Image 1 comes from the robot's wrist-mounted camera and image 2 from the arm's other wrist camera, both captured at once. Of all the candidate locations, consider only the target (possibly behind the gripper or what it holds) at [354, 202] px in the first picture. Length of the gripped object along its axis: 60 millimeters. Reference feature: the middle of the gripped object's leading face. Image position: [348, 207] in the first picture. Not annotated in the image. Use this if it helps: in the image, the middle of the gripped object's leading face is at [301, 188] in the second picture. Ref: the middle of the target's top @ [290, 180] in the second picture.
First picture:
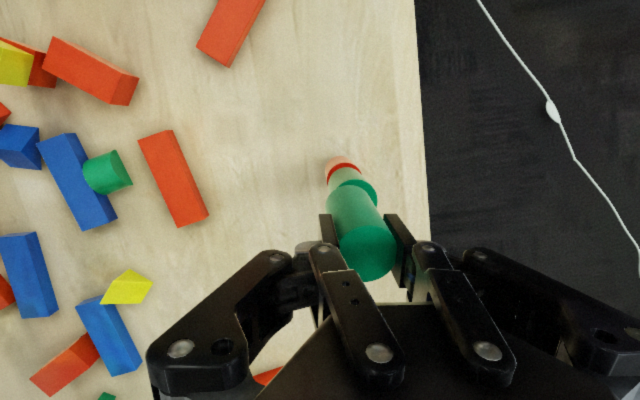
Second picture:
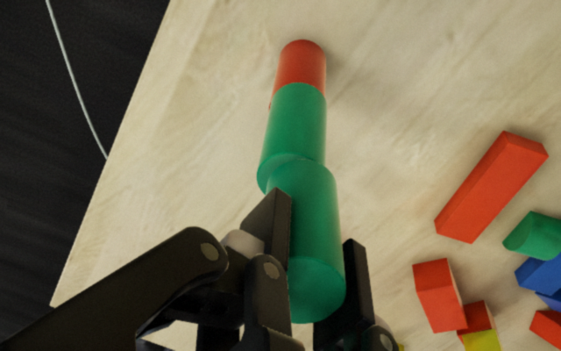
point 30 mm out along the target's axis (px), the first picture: [361, 214]
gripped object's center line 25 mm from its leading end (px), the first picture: [354, 223]
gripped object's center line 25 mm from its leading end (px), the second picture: [301, 225]
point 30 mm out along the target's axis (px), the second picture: [284, 231]
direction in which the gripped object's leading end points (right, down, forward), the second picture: [0.05, -0.53, 0.85]
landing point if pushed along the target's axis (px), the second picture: [302, 182]
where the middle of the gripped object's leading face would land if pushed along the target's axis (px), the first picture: [347, 205]

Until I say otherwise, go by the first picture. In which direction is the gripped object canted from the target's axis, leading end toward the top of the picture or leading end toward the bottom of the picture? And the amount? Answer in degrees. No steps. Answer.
7° up

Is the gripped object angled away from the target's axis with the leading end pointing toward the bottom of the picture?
no

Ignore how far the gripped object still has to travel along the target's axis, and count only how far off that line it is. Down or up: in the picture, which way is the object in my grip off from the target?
down

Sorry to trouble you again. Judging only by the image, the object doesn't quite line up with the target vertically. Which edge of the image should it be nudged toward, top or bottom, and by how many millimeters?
Top, 2.3 mm

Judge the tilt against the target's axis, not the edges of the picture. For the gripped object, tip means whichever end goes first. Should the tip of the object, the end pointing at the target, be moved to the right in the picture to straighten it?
Yes

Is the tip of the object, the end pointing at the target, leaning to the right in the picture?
No

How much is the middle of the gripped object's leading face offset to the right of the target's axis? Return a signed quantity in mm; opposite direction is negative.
-4.6

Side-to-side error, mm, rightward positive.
-4.6 mm
